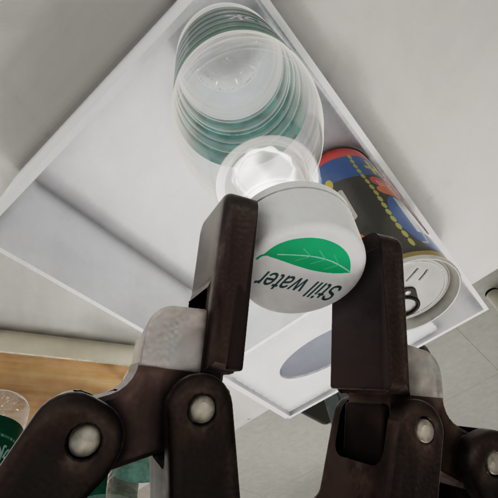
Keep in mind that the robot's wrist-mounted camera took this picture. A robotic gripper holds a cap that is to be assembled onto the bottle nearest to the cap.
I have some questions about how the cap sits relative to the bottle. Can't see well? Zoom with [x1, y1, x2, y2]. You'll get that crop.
[200, 110, 400, 310]
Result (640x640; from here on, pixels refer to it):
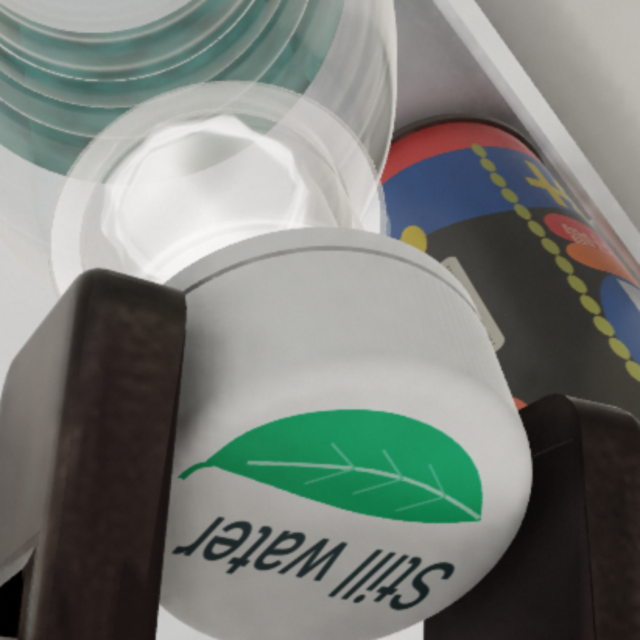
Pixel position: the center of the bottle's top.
(250,345)
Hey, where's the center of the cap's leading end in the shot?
(293,390)
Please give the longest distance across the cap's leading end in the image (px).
390
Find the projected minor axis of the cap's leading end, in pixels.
295
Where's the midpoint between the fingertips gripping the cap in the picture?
(321,381)
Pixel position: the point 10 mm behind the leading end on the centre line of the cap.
(316,470)
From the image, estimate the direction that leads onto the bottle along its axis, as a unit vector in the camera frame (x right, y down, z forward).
[-0.12, -0.61, 0.78]
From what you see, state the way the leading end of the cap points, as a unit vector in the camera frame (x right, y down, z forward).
[-0.10, -0.66, 0.74]
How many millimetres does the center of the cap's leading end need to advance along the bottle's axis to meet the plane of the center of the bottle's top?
3 mm
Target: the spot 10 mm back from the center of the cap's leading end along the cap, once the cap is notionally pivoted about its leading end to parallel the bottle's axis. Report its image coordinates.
(319,464)
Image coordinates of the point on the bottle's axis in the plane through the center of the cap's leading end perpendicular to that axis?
(256,362)
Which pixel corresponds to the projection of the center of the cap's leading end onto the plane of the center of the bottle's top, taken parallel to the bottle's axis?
(287,373)
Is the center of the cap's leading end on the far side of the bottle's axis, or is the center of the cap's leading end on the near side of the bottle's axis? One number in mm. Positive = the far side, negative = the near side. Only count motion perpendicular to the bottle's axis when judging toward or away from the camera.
4
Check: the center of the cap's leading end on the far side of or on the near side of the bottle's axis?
far side
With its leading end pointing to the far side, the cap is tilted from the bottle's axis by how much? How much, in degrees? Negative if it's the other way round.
-3
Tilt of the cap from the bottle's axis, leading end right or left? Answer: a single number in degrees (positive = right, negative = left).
2
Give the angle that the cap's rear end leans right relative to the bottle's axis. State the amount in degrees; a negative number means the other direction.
-2
